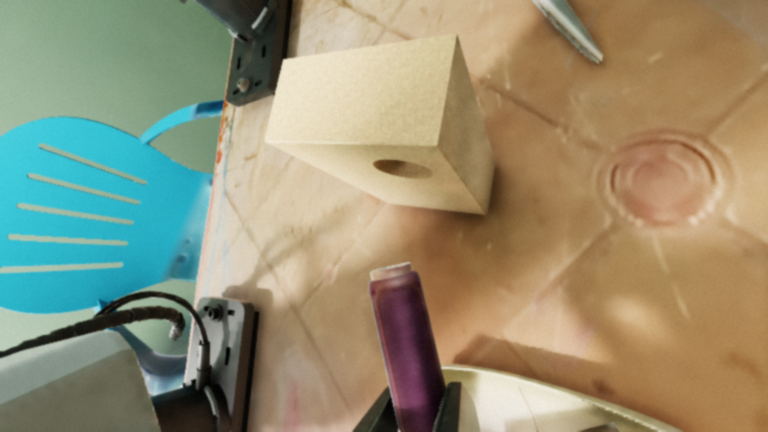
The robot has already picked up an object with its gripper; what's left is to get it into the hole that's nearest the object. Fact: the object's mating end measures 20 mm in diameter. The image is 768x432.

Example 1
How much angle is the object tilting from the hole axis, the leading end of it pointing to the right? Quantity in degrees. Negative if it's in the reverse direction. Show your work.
Leading end at (390, 267)
50 mm back along its center line: (421, 402)
If it were straight, that would be at (365, 403)
The difference has a component of 55.3 px to the right
At about 2.76 px/mm, that's 55.3 / 2.76 = 20.0 mm
Its tail end leans asin(20.0 / 50) = 24° that way, so its leading end points to the left
So: -24

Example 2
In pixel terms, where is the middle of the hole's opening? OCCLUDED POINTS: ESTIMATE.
(403, 169)

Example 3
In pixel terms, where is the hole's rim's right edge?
(433, 175)

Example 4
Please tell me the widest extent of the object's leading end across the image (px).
42 px

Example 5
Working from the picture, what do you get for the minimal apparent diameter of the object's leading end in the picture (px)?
3 px

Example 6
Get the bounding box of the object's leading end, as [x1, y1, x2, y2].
[369, 262, 411, 272]

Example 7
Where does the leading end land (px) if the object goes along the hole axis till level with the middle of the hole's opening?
(408, 170)
